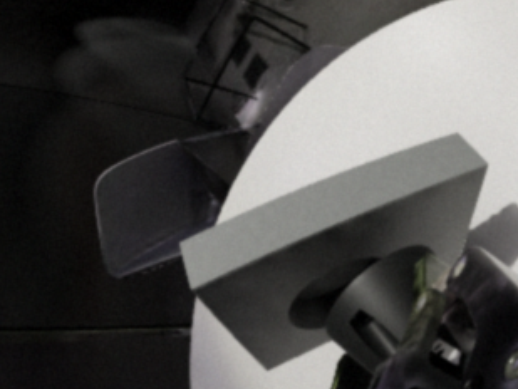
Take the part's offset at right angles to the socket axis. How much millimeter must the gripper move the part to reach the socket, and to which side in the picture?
17.6 mm to the left
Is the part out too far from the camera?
No
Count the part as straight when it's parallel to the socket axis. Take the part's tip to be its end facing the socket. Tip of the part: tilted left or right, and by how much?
Left by 8°
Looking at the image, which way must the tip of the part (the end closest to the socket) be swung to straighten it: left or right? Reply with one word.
right
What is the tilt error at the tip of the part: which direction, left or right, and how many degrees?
Left, 8°
